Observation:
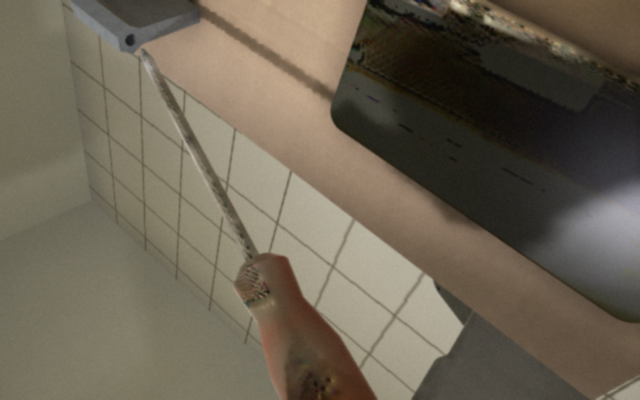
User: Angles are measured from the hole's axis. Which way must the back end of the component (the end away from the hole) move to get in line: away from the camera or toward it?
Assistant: Away from the camera
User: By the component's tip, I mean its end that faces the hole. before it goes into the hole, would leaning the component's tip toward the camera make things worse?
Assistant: no
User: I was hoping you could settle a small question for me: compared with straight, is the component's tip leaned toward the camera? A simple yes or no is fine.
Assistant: No
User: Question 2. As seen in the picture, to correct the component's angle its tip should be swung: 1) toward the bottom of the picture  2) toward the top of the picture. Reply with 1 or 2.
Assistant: 1
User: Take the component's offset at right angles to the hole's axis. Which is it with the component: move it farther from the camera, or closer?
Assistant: Move it closer to the camera, 5.9 mm.
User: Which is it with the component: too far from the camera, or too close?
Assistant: Too far from the camera, 5.9 mm.
